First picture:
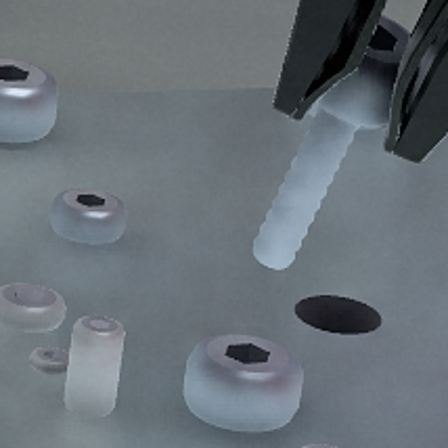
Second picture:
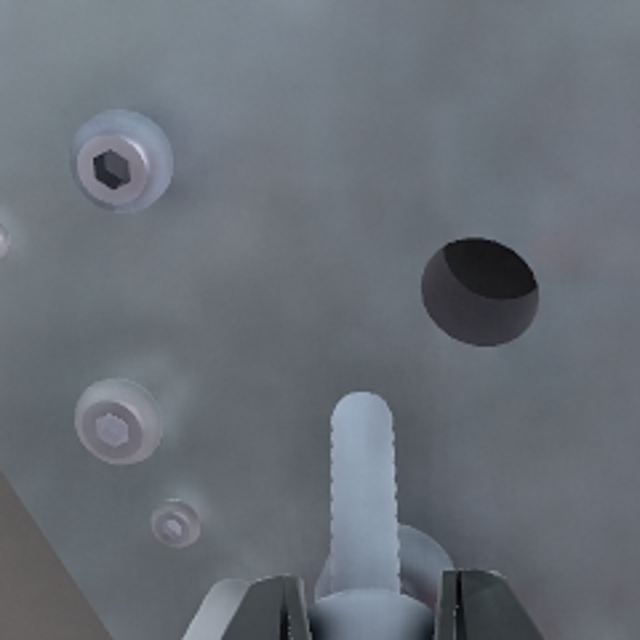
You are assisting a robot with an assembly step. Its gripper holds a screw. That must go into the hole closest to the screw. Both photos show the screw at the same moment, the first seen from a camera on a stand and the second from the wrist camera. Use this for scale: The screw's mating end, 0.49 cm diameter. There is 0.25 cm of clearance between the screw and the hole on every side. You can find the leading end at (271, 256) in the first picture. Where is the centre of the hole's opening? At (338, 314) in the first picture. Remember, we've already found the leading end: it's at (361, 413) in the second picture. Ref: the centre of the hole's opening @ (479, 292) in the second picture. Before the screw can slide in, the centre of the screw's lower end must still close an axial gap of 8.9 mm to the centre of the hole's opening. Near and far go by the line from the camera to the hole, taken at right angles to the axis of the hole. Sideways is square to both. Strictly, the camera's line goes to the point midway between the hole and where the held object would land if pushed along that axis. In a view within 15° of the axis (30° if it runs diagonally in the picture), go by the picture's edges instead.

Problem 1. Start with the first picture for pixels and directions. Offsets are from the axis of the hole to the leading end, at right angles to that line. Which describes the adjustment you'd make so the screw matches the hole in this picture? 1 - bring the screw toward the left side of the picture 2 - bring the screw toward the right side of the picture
2
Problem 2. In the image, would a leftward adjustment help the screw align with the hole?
No
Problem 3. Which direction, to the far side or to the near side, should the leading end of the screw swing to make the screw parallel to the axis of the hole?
near side
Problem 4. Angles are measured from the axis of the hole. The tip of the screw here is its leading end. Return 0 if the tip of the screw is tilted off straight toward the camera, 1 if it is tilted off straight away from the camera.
1
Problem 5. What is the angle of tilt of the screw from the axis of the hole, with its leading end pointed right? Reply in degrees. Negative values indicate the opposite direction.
-14
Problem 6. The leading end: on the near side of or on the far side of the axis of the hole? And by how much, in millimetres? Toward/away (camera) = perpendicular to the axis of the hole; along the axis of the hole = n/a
near side, 7 mm
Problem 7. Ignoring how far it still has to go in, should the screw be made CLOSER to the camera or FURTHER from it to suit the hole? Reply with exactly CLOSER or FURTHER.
FURTHER
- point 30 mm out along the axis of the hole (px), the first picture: (376, 69)
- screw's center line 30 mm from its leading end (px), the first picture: (372, 47)
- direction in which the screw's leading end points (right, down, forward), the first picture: [-0.39, 0.72, 0.57]
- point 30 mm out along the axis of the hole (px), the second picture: (395, 494)
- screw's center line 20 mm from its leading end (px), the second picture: (365, 606)
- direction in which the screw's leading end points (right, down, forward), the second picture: [-0.02, -0.48, 0.88]
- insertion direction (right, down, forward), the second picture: [0.25, -0.32, 0.92]
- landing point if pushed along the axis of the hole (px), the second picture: (388, 360)
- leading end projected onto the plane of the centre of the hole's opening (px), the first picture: (260, 328)
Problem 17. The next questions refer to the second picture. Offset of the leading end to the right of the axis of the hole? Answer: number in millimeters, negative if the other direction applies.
-5
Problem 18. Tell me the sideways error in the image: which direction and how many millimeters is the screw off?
Left, 5 mm
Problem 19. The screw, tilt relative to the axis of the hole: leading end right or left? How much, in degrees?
left, 18°
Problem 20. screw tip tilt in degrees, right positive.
-18
